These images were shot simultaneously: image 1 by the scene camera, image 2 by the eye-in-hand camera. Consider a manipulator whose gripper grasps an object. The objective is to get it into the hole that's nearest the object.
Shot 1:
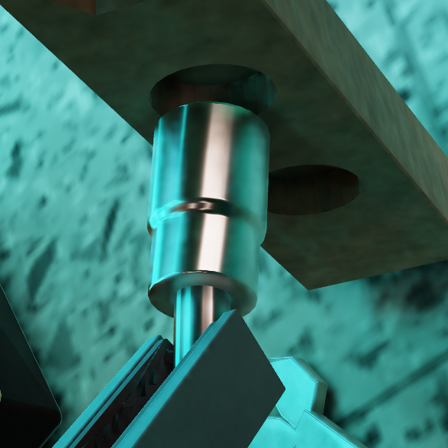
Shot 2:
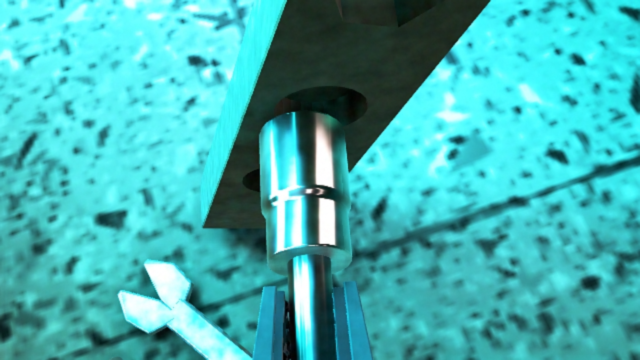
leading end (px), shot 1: (212,132)
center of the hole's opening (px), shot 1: (212,95)
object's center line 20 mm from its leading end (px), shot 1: (207,209)
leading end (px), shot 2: (301,134)
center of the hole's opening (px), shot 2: (321,110)
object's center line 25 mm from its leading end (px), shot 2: (306,207)
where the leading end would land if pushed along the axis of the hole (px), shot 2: (300,122)
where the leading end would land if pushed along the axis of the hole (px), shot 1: (210,115)
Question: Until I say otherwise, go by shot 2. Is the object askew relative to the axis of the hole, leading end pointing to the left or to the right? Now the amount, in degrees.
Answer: right, 1.0°
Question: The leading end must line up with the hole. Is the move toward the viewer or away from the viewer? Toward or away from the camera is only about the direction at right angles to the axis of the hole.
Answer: toward
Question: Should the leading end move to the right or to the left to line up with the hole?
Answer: right
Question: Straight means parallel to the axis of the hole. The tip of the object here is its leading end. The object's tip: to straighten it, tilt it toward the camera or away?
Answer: Toward, by 7.9°.
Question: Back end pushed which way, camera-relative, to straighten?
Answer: Away from the camera.
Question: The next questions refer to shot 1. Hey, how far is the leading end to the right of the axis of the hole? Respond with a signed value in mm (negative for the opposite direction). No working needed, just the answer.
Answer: -0.7
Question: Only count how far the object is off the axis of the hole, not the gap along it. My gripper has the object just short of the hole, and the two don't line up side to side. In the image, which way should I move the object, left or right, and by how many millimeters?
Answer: Right, 0.7 mm
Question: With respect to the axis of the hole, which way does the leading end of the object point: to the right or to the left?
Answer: right
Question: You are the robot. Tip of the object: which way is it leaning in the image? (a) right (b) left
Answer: a
